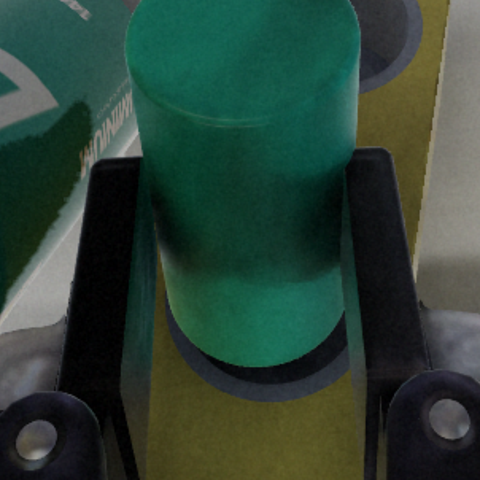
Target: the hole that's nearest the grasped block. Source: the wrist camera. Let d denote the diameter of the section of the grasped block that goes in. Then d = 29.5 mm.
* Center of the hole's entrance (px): [271, 291]
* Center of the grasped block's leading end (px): [258, 281]
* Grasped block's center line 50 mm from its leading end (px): [243, 79]
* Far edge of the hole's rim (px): [259, 208]
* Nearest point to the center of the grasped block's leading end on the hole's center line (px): [270, 277]
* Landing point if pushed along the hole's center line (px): [260, 294]
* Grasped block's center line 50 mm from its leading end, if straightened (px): [232, 111]

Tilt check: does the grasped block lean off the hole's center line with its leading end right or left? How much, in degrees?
Left, 2°

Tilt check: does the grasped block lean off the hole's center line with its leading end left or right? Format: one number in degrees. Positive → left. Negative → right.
2

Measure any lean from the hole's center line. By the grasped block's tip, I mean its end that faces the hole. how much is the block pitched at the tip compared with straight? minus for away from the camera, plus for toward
+5°

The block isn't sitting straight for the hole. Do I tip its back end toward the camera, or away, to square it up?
Toward

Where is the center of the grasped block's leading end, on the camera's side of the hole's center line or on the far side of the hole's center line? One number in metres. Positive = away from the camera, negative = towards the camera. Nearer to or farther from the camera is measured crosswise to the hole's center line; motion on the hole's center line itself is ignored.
-0.0003
